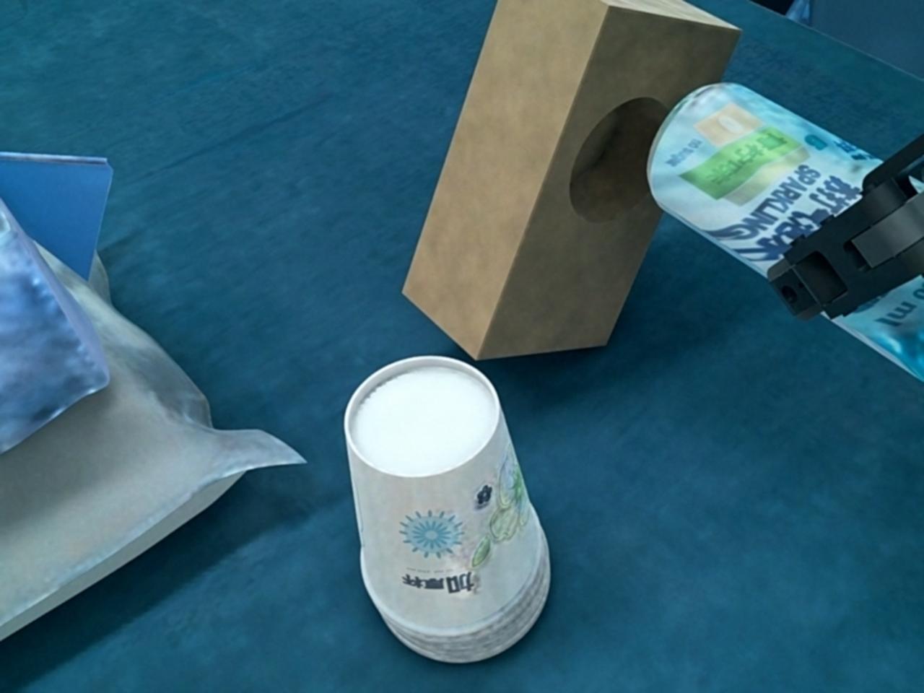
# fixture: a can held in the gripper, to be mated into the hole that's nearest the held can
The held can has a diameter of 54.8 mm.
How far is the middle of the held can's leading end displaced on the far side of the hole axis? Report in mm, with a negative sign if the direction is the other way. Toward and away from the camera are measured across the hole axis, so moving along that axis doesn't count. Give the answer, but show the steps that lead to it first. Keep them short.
Leading end at (690, 141), hole at (622, 161)
Gap along the axis ≈ 20.0 mm
Pushed straight in, it lands at (655, 120)
Its miss has a component of 5.8 px away from the camera
Scale that way ≈ 1.48 px/mm
Offset = 5.8 / 1.48 = 3.9 mm
Answer: 3.9

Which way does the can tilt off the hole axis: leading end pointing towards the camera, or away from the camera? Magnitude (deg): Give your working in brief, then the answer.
If it were straight, the can would be seen about 56° from end-on
It's seen about 57° from end-on
Its back end leans 57 - 56 = 1° away from the camera, so its leading end points towards the camera
Answer: 1 degree towards
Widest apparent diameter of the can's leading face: 129 px
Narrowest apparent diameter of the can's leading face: 68 px
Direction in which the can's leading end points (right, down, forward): [-0.60, -0.54, 0.58]
